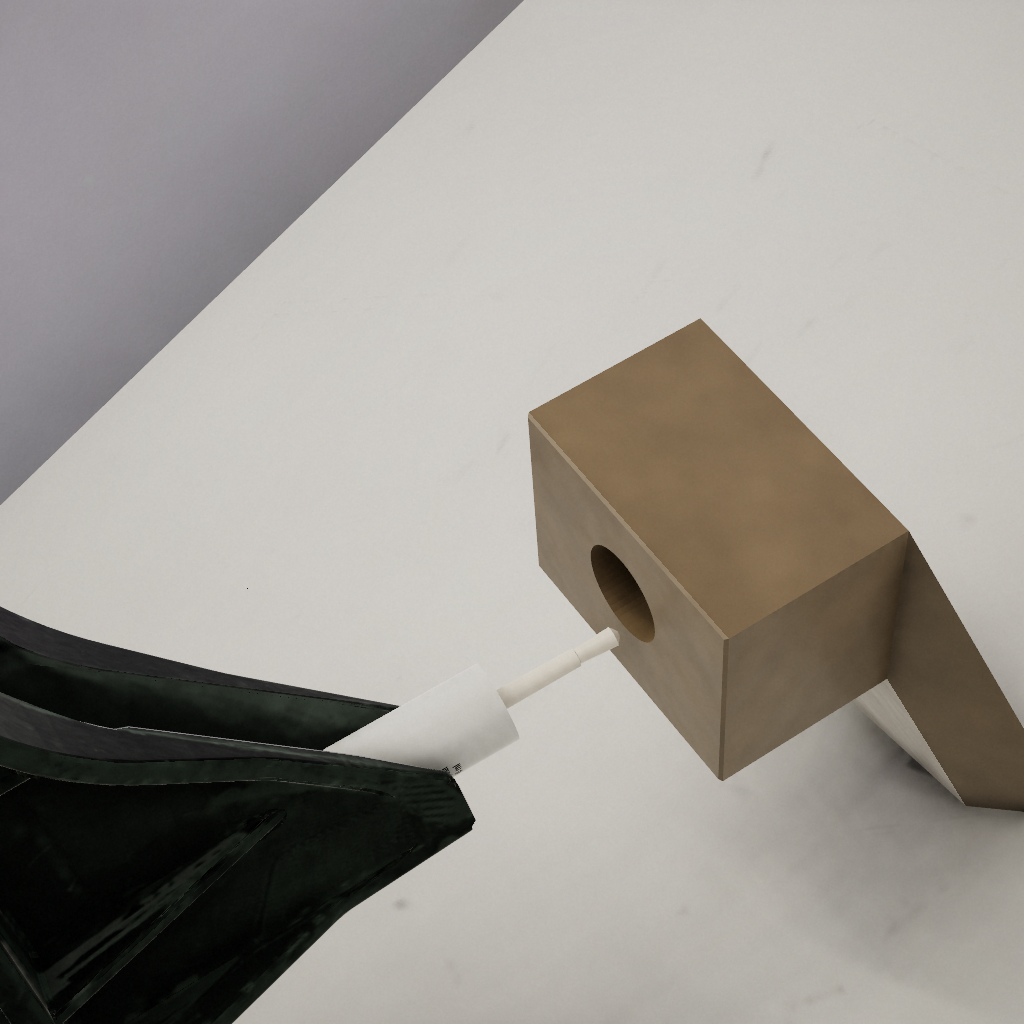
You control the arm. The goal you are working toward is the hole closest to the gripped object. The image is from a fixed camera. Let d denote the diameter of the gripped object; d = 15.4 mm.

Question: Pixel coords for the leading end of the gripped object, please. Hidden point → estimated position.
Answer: (618, 633)
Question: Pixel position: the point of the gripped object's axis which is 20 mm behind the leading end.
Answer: (521, 688)
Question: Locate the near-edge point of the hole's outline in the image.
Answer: (637, 584)
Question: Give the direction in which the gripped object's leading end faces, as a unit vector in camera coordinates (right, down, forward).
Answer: [0.87, -0.48, 0.15]
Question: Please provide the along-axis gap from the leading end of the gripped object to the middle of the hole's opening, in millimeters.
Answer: 2.2
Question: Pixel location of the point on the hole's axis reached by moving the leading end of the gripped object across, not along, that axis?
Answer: (612, 599)
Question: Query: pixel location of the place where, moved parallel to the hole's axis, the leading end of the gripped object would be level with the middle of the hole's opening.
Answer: (628, 627)
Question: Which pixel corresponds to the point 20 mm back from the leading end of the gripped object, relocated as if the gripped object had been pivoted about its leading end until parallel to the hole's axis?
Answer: (525, 688)
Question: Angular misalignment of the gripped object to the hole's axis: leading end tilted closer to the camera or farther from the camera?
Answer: Closer
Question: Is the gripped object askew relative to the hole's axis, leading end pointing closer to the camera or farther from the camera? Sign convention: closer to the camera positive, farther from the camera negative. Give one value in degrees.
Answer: +9
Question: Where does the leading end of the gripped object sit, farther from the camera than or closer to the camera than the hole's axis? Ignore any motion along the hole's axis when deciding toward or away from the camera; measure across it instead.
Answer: Farther
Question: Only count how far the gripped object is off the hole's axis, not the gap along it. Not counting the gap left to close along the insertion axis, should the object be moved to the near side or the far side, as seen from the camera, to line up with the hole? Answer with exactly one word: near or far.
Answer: near
